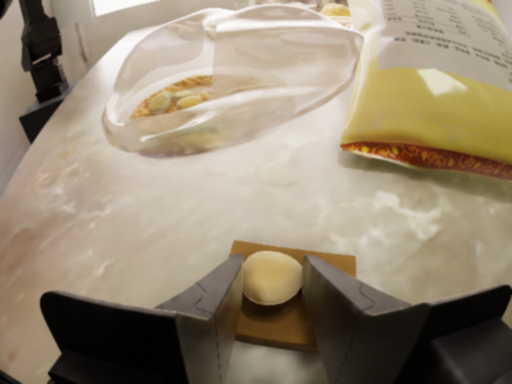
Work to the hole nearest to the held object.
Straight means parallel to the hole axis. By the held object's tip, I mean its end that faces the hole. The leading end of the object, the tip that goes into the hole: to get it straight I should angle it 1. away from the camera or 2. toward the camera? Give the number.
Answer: 1

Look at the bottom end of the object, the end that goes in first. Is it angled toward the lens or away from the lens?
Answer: toward

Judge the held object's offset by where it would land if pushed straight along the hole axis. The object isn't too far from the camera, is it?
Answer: Yes, it is.

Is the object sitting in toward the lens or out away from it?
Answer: out
